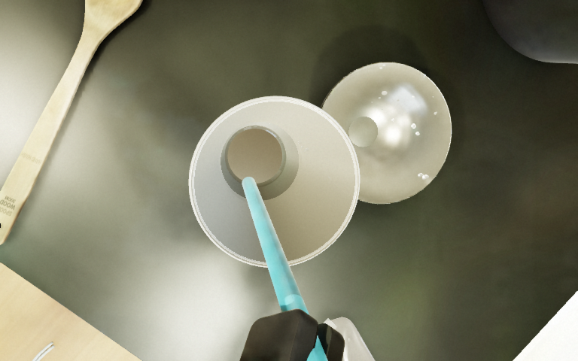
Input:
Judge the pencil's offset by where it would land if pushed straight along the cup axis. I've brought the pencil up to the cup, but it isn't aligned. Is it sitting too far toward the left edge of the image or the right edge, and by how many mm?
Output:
The left edge, 16.3 mm

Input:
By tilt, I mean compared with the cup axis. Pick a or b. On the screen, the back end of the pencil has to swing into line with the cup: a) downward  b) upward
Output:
b

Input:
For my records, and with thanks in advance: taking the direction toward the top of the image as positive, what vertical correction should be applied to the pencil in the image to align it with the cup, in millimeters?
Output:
-2.3 mm

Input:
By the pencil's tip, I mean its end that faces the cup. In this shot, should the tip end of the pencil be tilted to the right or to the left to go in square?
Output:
It should be tilted to the right.

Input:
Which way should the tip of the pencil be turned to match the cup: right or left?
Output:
Right
